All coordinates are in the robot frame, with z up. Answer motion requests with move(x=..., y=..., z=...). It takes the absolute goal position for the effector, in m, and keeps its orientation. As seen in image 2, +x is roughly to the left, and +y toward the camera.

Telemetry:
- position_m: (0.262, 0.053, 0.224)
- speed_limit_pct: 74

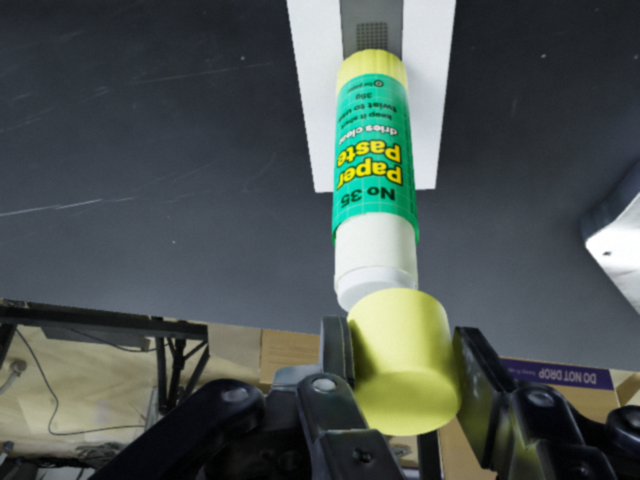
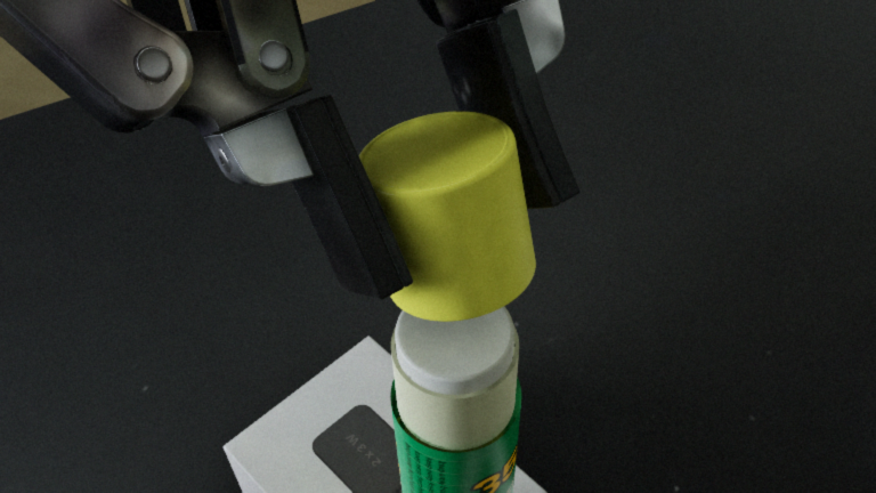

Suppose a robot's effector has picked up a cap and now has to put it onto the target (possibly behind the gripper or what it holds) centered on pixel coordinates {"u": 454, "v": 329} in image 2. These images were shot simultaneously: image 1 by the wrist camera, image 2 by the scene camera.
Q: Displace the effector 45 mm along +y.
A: move(x=0.262, y=0.098, z=0.224)
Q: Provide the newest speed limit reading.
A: 74%
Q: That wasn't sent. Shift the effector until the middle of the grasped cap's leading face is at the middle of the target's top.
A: move(x=0.264, y=0.060, z=0.214)
